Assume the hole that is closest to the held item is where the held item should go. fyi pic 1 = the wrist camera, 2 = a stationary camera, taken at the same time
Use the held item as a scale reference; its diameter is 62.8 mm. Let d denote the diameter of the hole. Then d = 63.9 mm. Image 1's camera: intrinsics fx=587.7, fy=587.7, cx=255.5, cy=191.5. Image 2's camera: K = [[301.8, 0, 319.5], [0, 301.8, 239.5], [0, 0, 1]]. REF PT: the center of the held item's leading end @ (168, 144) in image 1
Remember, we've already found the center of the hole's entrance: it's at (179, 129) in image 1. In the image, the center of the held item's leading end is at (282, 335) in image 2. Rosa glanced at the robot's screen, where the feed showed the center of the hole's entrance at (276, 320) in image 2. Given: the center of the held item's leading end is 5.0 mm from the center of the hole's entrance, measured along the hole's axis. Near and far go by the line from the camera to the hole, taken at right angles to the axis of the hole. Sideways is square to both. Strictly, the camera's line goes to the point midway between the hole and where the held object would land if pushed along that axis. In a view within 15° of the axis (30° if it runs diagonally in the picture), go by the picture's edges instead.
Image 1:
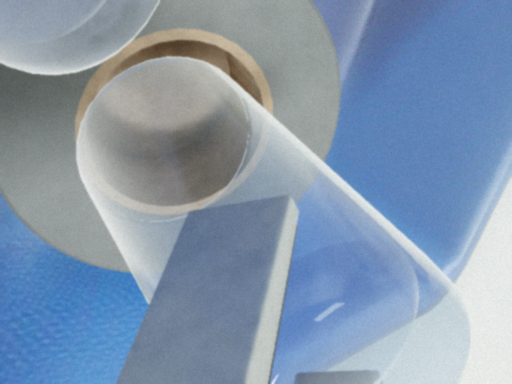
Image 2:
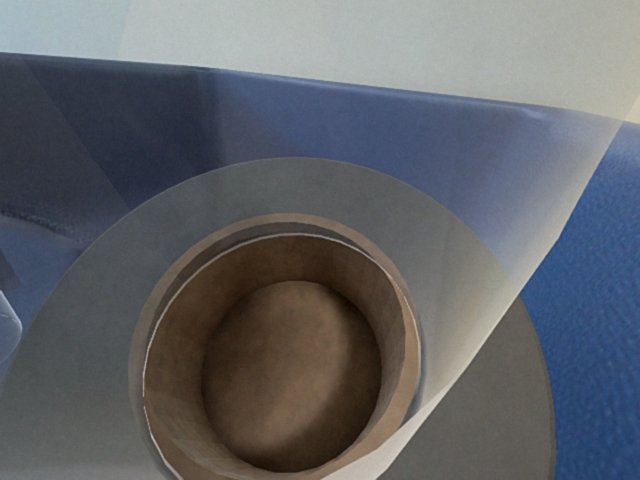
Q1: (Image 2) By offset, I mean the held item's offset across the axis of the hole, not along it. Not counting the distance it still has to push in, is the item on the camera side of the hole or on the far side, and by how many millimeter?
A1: On the camera side, 6.1 mm.
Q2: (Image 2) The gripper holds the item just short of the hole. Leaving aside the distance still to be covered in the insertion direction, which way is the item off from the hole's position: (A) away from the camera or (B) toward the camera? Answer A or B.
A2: B
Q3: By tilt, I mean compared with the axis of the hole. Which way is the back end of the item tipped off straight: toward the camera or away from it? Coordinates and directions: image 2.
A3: The back end is tipped away from the camera.
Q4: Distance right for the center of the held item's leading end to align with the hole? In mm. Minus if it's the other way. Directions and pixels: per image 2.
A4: -0.1
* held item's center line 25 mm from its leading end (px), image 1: (192, 175)
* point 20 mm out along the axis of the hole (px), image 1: (194, 154)
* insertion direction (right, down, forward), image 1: [-0.35, -0.50, 0.79]
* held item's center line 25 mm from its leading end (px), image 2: (260, 274)
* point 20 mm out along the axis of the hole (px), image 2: (263, 283)
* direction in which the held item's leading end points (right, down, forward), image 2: [0.05, 0.64, 0.76]
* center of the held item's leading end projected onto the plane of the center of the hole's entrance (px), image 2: (285, 342)
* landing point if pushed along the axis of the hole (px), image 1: (165, 138)
